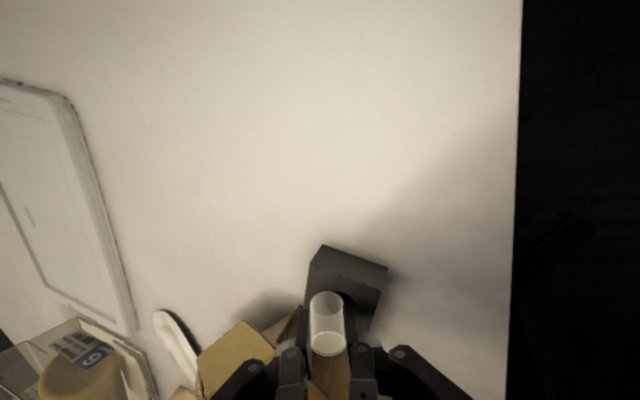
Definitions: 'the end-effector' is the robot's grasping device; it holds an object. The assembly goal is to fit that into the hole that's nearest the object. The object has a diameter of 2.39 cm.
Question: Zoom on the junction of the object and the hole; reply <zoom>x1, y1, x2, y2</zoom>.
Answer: <zoom>290, 230, 410, 350</zoom>
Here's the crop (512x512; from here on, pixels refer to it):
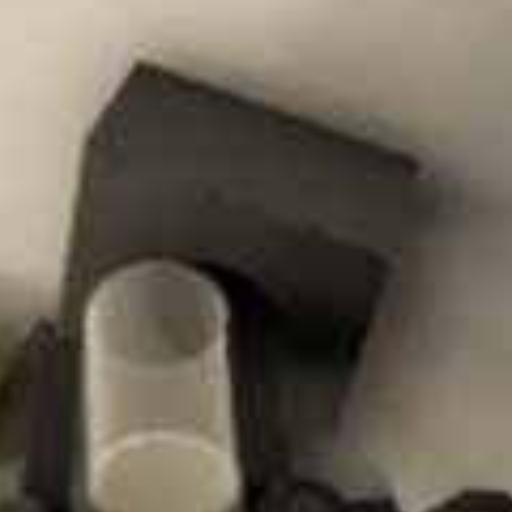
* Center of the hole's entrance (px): (214, 319)
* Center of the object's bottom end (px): (156, 317)
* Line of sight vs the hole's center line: 48°
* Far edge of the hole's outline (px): (193, 364)
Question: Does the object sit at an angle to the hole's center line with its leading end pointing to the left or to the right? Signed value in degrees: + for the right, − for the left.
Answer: -21
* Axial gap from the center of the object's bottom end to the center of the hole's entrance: 4.8 mm
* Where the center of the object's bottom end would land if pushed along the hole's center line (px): (166, 297)
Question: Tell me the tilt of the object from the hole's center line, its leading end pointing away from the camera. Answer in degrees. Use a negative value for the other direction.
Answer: 8
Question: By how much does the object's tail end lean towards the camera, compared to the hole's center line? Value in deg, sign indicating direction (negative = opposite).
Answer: 8
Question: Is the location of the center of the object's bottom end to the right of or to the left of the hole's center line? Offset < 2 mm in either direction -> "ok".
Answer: Left
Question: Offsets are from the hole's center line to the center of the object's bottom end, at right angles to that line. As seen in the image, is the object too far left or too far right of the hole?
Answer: Too far left
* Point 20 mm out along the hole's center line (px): (175, 411)
